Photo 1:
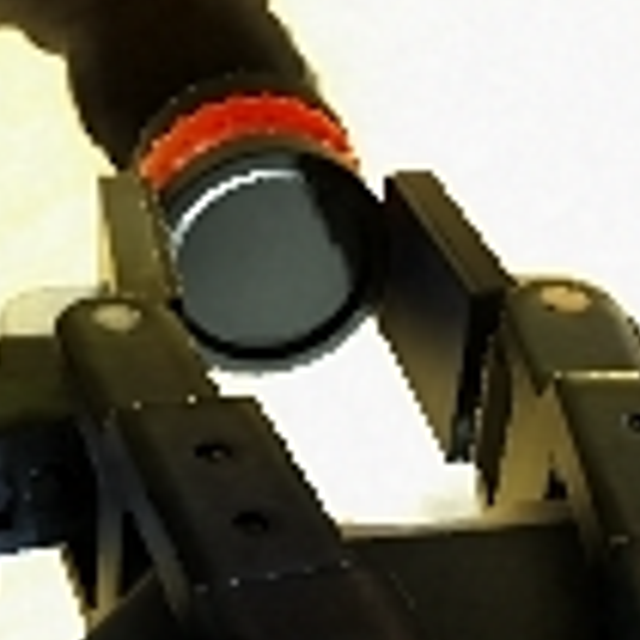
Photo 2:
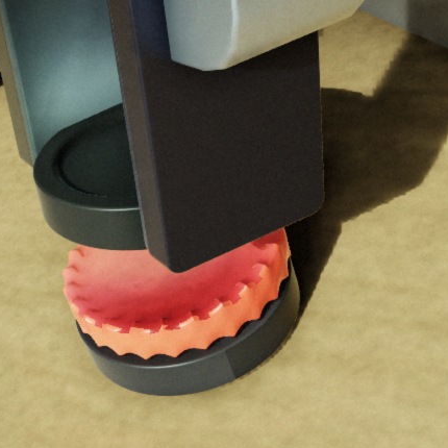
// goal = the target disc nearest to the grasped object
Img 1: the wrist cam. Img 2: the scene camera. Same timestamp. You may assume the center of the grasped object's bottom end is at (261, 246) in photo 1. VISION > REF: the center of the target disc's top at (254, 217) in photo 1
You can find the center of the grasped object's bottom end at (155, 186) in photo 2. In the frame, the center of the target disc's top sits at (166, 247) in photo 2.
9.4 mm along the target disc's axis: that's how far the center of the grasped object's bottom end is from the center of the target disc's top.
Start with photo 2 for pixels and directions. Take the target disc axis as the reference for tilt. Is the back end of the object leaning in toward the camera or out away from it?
away

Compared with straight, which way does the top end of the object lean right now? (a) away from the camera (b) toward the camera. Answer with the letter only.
a

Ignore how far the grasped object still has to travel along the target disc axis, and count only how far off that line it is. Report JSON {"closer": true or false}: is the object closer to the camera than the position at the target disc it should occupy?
{"closer": false}

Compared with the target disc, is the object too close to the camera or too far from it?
Too far

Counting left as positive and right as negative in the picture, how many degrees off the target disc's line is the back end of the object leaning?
-10°

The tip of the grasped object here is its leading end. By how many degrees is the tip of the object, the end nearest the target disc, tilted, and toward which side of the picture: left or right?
10° to the left

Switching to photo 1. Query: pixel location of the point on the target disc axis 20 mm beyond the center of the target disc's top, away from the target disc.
(283, 311)

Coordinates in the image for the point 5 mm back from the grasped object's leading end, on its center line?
(268, 263)

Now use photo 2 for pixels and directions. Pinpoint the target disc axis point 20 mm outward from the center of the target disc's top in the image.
(122, 137)

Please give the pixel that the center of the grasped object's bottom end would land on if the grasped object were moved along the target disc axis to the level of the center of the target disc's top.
(174, 236)

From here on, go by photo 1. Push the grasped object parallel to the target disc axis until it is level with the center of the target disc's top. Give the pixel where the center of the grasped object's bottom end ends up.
(248, 204)

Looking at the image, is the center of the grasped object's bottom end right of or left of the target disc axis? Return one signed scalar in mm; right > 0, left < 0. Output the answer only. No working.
-0.3
